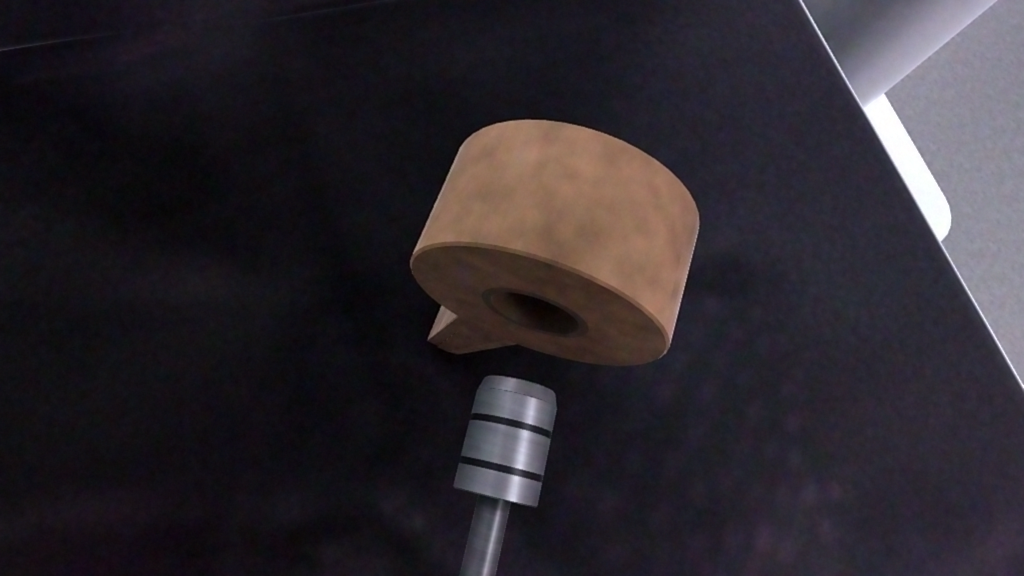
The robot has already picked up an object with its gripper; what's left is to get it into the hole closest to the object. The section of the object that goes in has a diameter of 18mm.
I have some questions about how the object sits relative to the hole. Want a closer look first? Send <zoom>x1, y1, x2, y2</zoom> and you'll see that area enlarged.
<zoom>300, 166, 710, 576</zoom>
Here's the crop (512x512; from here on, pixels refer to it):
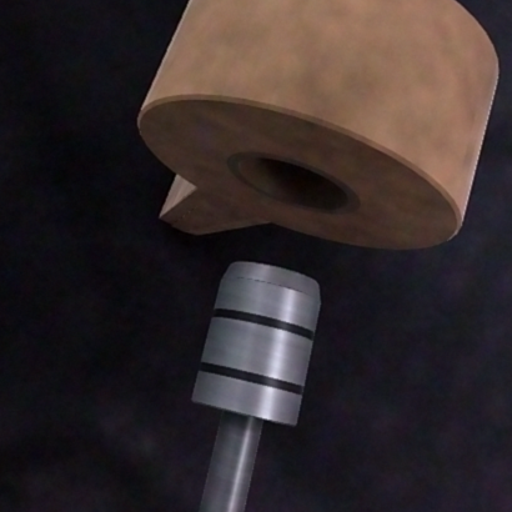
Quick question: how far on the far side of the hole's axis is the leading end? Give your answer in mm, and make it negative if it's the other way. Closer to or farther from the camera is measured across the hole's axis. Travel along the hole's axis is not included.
5
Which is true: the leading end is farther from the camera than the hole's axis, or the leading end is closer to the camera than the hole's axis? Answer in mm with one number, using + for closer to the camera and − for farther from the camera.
-5
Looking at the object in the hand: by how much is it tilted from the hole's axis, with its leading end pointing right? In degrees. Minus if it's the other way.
-6
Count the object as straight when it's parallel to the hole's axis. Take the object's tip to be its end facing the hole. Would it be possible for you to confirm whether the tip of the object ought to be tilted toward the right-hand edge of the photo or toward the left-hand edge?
It ought to be tilted toward the right-hand edge.
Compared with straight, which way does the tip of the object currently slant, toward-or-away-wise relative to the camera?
Toward the camera
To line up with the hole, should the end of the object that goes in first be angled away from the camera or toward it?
away
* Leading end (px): (274, 274)
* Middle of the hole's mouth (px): (292, 184)
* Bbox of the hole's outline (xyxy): [238, 157, 348, 209]
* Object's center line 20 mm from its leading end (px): (248, 389)
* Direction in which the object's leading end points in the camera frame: [0.22, -0.92, 0.32]
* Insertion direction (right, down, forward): [0.32, -0.88, 0.34]
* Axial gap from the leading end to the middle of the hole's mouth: 15 mm
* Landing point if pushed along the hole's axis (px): (300, 196)
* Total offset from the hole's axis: 6 mm
